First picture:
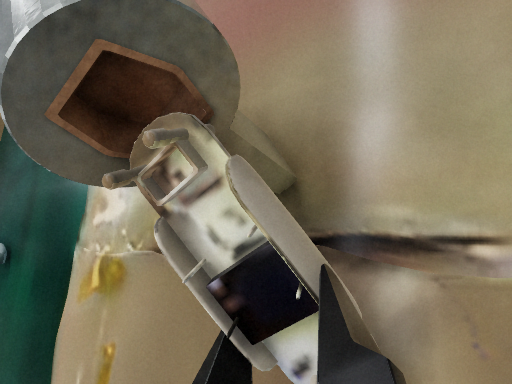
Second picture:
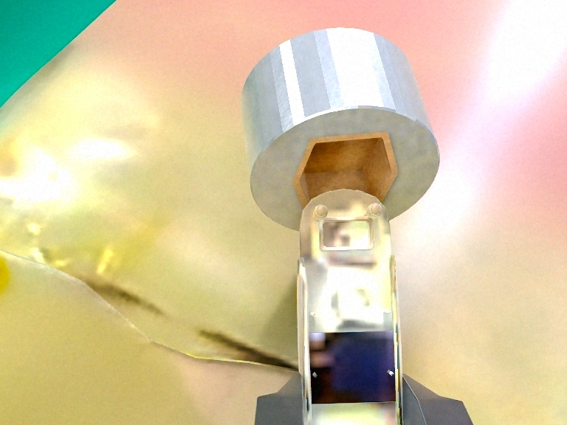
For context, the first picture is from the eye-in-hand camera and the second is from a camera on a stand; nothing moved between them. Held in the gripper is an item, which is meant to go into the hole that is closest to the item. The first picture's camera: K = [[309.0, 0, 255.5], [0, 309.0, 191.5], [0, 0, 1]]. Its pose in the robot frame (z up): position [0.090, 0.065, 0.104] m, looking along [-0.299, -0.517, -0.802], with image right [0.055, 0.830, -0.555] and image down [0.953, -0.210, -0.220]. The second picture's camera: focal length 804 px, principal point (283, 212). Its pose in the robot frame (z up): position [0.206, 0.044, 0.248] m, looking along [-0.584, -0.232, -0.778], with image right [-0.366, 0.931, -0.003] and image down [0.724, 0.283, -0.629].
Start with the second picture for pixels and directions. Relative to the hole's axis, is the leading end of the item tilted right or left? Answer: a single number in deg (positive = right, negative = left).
10

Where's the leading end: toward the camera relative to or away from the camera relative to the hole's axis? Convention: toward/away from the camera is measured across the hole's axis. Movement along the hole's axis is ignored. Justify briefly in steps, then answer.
The second picture: leading end at (343, 189), hole at (345, 177)
The first picture: leading end at (146, 127), hole at (141, 114)
Let g be the gap along the axis, d the offset away from the second picture's camera, and s the offset to the right in the second picture
s ≈ -1.5 mm
In the second picture it looks 3.5 mm out along the axis: 0.76 g + 0.65 d = 3.5
In the first picture it looks -0.1 mm across the axis (right is positive): 0.75 d + 0.66 s = -0.1
Solving: g = 3.6 mm, d = 1.2 mm
Final answer: Away

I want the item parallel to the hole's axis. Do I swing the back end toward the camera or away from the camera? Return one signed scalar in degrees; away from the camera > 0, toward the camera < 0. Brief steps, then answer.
If it were straight, the item would be seen about 50° from end-on
It's seen about 82° from end-on
Its back end leans 82 - 50 = 32° away from the camera, so its leading end points toward the camera
Final answer: -32
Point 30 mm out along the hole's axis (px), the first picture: (174, 196)
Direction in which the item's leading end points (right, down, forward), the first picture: [-0.62, -0.79, -0.02]
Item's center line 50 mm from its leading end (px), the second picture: (349, 350)
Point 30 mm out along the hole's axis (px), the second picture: (362, 253)
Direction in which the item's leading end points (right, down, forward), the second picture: [-0.03, -0.99, 0.12]
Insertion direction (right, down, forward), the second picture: [-0.12, -0.77, 0.62]
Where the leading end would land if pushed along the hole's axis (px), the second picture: (341, 180)
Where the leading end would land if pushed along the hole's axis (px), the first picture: (143, 119)

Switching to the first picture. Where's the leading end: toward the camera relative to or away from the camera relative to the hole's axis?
Away
